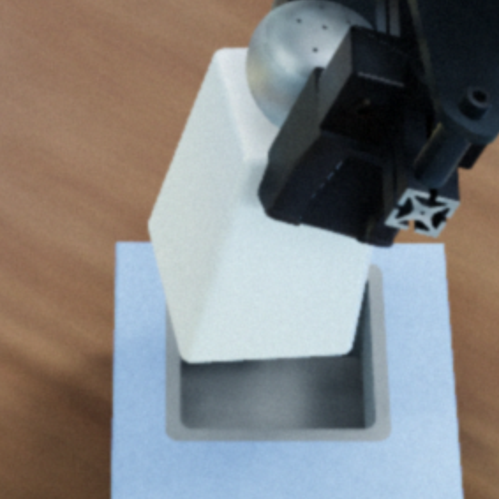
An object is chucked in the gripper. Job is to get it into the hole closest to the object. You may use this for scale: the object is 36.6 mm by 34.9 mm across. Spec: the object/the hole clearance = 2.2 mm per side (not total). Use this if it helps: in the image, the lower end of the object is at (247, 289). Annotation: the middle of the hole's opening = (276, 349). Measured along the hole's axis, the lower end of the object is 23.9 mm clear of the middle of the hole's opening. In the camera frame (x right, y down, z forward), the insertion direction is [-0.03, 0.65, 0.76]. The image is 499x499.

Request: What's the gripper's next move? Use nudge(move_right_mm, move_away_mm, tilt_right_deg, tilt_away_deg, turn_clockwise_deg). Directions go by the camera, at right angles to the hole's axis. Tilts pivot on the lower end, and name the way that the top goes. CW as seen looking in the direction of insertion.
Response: nudge(6.2, 4.3, -10, 0, 12)
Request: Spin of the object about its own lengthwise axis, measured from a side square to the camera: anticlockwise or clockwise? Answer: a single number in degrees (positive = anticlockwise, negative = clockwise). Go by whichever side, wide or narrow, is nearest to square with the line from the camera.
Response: 25.0
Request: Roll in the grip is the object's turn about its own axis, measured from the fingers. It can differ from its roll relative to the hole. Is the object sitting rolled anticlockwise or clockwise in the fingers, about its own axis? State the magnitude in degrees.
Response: 12.2° anticlockwise
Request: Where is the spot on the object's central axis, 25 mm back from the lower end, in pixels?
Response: (272, 206)
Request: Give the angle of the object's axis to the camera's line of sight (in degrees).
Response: 41.6
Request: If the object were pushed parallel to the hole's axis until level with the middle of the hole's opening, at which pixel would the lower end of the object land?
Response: (245, 365)
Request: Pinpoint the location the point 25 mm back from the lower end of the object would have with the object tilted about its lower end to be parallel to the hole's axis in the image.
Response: (250, 204)
